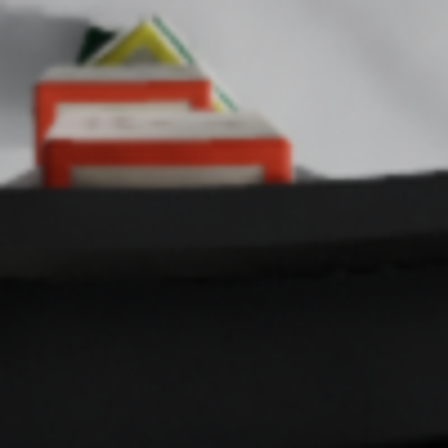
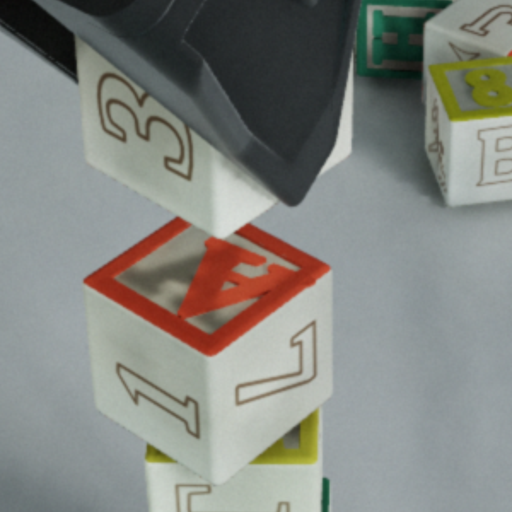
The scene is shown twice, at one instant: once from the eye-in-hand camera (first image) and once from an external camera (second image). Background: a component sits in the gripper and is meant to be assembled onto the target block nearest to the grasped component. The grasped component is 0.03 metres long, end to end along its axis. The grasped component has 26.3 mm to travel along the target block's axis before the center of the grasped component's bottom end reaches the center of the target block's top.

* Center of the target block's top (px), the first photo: (124, 167)
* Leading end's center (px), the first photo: (161, 209)
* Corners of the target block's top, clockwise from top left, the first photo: (32, 80), (215, 78), (217, 250), (34, 251)
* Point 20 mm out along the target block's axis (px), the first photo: (122, 190)
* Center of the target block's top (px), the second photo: (207, 271)
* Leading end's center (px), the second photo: (218, 160)
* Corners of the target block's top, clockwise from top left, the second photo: (77, 278), (204, 194), (336, 265), (210, 358)
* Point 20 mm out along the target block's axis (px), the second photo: (201, 174)
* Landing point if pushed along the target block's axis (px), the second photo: (225, 291)
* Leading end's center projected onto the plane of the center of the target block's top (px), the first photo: (159, 176)

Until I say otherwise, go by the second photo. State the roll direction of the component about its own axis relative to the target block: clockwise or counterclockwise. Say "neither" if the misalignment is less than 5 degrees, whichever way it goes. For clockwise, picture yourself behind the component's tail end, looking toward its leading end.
neither

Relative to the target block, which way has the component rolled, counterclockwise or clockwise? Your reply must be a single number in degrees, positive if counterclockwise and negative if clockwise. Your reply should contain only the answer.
-1

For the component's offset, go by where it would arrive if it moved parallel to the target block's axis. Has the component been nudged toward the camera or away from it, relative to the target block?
Toward it

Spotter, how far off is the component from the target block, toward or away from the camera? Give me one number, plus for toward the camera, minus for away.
+5.3 mm

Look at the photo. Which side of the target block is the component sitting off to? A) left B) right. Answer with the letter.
B

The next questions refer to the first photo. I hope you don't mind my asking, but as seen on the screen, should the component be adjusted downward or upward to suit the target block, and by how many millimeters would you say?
Upward, 1.7 mm

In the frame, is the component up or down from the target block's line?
It's down from the line in the frame.
